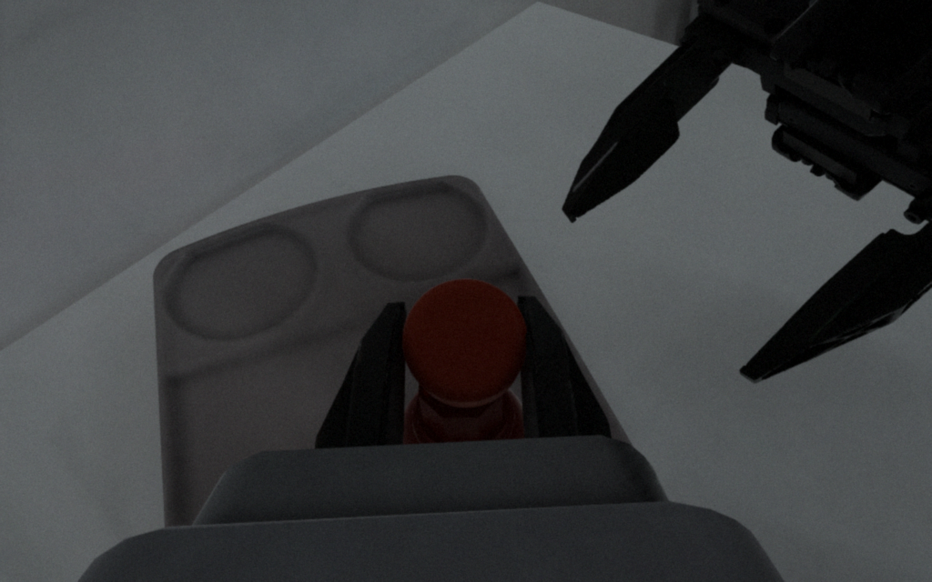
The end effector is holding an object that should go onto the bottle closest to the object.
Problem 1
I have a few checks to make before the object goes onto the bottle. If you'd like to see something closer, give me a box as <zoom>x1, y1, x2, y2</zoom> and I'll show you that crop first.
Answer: <zoom>370, 260, 570, 460</zoom>
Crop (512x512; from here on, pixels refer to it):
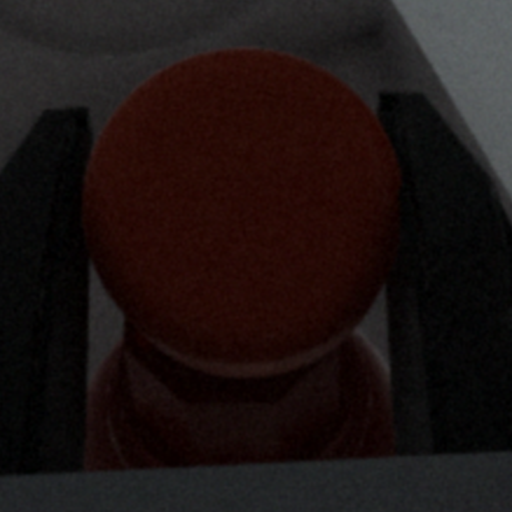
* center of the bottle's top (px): (232, 304)
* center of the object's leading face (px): (246, 232)
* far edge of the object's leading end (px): (235, 93)
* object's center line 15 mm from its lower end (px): (243, 206)
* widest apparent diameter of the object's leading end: 288 px
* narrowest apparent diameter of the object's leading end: 282 px
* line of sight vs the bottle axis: 31°
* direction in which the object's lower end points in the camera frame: [0.02, 0.26, 0.96]
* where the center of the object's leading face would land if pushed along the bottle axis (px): (249, 280)
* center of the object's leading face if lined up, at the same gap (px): (228, 257)
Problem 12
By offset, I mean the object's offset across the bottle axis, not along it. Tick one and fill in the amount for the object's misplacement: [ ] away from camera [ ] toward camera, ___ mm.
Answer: Away from camera, 3 mm
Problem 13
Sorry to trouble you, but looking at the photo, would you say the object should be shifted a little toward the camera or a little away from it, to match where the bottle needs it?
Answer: toward
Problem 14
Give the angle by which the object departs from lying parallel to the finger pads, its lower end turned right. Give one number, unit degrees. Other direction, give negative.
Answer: -1
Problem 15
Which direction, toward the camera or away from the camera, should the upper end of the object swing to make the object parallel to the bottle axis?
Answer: away
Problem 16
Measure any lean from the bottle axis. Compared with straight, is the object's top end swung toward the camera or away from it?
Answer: The top end is swung toward the camera.
